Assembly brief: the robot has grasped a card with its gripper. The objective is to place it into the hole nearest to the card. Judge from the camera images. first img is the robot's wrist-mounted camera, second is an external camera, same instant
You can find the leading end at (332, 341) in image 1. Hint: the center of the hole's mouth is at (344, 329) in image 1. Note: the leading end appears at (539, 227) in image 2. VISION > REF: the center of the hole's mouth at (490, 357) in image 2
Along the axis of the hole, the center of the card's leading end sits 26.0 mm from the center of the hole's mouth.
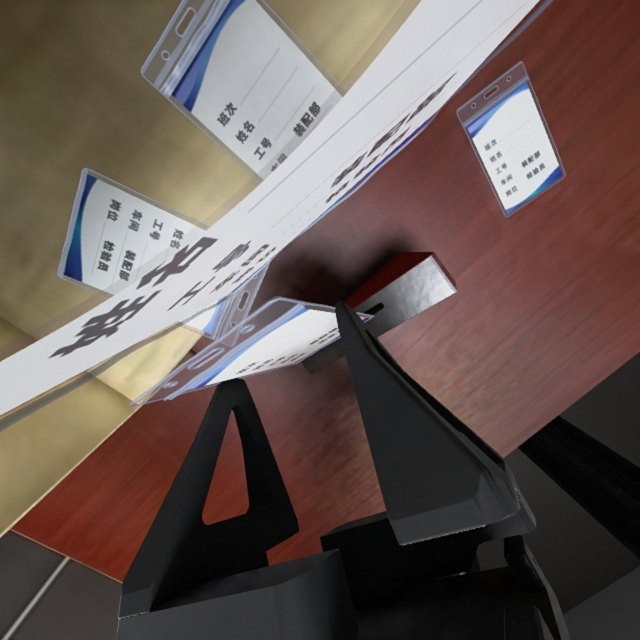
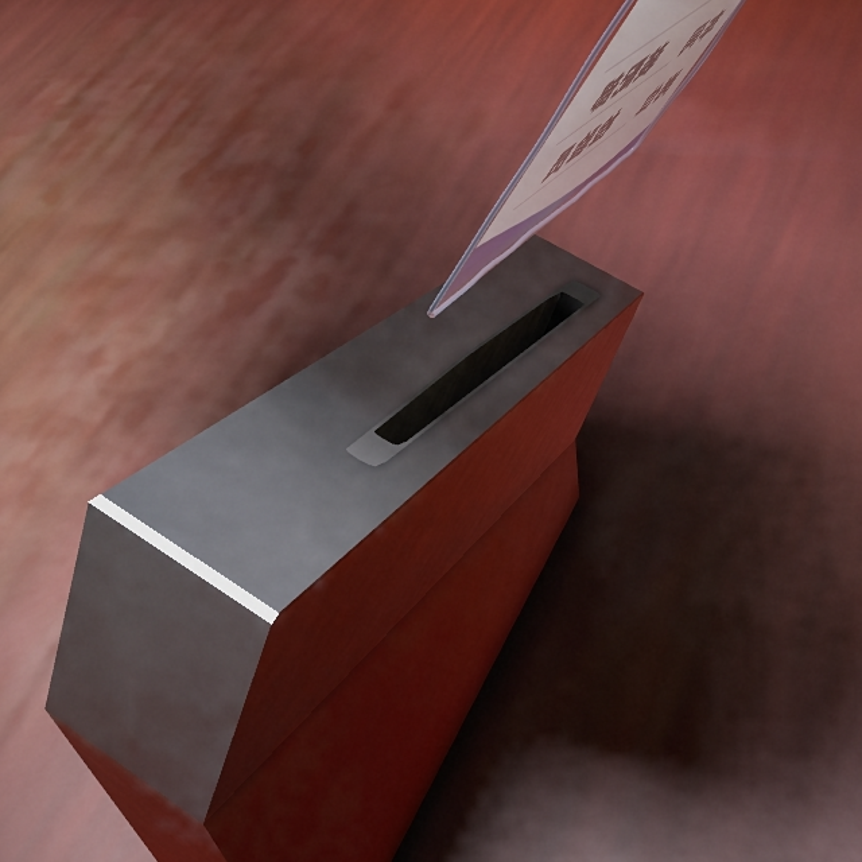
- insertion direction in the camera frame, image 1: [0.43, -0.29, 0.85]
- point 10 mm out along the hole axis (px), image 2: (510, 310)
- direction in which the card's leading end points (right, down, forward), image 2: [-0.40, 0.55, 0.74]
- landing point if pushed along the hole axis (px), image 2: (487, 356)
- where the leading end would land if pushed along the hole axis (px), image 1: (345, 329)

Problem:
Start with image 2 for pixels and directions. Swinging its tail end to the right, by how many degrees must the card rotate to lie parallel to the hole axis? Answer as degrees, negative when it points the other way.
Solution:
-10

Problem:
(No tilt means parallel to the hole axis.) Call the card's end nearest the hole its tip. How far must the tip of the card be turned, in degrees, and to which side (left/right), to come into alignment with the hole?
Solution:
10 degrees, right

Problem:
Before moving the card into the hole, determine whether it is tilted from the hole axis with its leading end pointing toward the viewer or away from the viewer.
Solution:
away

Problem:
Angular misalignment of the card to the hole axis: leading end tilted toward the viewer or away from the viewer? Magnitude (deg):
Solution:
away, 15°

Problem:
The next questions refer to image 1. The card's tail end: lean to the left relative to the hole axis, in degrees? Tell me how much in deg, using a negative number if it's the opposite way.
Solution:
0
